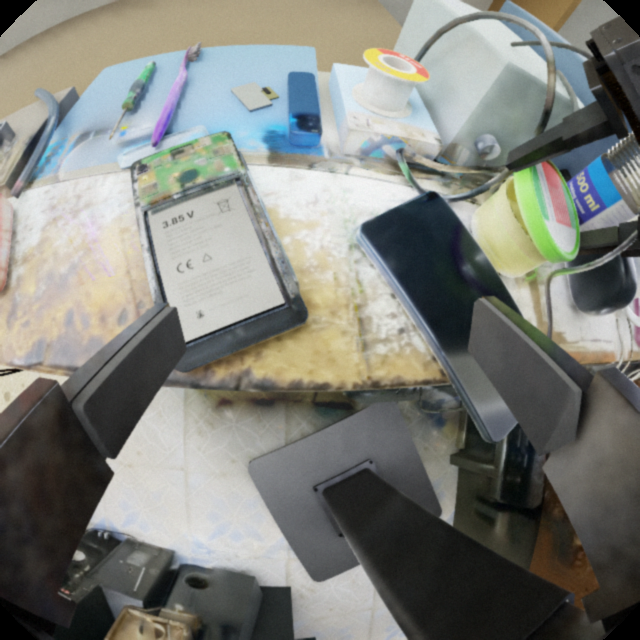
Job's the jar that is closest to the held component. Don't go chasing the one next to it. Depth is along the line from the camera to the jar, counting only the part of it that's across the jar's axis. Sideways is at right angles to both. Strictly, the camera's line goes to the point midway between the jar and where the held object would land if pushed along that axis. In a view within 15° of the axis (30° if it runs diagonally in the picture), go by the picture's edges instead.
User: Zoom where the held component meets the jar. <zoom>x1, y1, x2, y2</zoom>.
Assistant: <zoom>440, 150, 640, 350</zoom>
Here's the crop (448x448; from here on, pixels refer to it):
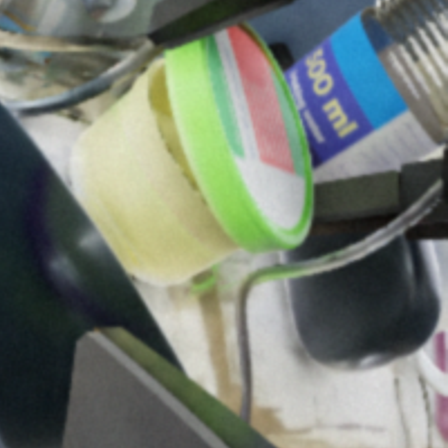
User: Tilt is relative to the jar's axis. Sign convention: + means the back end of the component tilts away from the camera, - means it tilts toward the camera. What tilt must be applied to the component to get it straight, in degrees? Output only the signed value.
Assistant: -1.7
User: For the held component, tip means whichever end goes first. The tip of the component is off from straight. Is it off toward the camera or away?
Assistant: toward
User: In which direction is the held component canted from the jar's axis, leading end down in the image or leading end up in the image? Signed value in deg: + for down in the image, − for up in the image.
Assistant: -15.8
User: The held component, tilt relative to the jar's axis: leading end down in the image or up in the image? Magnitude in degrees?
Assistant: 15.8 degrees up
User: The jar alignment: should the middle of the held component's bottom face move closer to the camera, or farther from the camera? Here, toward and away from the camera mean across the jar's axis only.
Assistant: Farther
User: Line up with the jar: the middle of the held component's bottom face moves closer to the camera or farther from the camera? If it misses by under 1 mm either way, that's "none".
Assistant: Farther
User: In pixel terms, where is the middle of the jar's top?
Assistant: [222, 143]
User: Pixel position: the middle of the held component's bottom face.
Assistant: [233, 132]
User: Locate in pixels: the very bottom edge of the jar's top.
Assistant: [277, 232]
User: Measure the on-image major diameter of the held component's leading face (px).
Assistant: 248
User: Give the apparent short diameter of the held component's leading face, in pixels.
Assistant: 92
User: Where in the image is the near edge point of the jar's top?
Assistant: [181, 172]
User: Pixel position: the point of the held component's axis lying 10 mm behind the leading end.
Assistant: [260, 124]
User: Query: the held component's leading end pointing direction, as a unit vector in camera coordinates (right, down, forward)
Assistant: [-0.32, 0.01, 0.95]
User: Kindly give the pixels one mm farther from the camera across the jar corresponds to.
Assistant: 1.4
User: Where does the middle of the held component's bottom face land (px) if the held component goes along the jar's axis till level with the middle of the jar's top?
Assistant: [207, 151]
